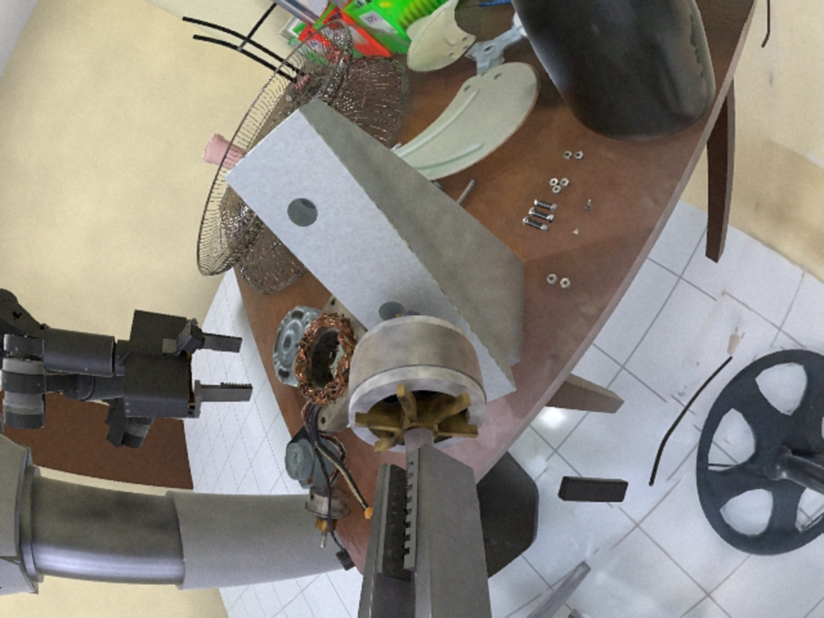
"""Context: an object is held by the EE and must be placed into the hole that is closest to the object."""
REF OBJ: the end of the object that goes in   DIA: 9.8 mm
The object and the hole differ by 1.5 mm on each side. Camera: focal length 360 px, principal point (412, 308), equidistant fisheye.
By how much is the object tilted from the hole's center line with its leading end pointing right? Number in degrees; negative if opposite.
-2
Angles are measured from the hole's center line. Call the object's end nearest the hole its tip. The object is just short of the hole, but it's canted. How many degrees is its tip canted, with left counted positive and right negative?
+2°
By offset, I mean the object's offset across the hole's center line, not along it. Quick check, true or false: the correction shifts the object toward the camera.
True
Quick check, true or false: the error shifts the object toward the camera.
False
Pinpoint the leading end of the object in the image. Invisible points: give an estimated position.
(411, 318)
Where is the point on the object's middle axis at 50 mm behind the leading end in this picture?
(416, 405)
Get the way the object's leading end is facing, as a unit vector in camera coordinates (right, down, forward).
[-0.04, -0.64, 0.77]
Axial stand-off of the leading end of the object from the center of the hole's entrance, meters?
0.0025 m
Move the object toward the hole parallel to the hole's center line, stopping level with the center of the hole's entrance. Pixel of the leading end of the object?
(411, 315)
